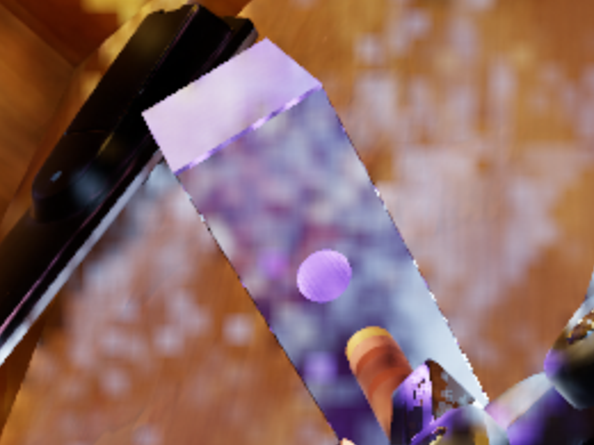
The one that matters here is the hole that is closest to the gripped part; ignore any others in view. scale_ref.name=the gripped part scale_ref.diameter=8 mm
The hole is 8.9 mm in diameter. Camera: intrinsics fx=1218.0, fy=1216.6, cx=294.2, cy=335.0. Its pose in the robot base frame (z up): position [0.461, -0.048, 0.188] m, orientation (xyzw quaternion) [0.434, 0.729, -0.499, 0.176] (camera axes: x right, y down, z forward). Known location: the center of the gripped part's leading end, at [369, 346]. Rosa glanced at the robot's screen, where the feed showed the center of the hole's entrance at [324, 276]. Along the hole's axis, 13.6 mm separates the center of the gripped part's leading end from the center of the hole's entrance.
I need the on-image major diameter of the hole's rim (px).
56 px
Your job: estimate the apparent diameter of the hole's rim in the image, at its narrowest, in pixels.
50 px
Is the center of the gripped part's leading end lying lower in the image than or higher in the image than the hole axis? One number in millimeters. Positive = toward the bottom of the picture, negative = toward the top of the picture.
6.8
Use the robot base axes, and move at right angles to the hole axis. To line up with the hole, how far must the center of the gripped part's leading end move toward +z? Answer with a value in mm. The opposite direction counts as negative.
7.4
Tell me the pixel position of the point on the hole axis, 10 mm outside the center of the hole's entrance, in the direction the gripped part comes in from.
[341, 299]
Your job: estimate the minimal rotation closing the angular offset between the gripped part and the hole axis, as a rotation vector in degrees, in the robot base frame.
[6, -2, 5]
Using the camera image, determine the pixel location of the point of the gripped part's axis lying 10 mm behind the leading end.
[389, 383]
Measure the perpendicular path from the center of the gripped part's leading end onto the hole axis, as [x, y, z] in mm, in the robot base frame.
[-2.2, 0.8, 7.4]
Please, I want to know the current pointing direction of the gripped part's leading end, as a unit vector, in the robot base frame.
[-0.43, -0.90, 0.11]
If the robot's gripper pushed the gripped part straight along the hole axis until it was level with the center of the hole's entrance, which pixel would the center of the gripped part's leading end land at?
[345, 313]
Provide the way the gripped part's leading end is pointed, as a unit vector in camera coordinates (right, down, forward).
[-0.24, -0.52, 0.82]
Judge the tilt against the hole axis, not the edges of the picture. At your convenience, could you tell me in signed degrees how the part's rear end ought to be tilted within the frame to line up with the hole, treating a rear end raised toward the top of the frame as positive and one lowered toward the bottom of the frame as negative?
+8°
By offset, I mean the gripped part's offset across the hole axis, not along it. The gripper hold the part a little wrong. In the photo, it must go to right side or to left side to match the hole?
Left side
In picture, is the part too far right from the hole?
Yes
